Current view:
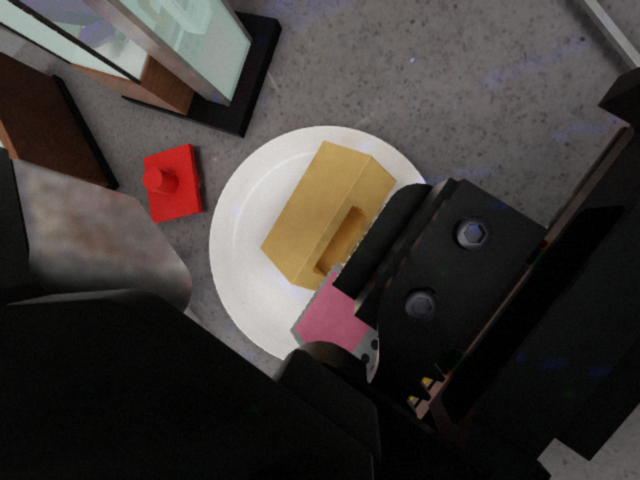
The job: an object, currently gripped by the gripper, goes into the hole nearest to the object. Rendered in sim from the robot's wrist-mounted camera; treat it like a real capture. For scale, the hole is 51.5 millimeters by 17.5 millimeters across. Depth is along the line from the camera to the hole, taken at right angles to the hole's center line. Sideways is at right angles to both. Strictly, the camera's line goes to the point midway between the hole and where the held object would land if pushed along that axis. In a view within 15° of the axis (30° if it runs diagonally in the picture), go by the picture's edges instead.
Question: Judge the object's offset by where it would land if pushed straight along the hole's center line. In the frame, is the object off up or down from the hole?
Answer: down
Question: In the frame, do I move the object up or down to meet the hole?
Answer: up
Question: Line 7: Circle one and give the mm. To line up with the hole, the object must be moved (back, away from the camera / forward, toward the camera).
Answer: Back, away from the camera, 4.9 mm
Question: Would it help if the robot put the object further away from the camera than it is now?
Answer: Yes
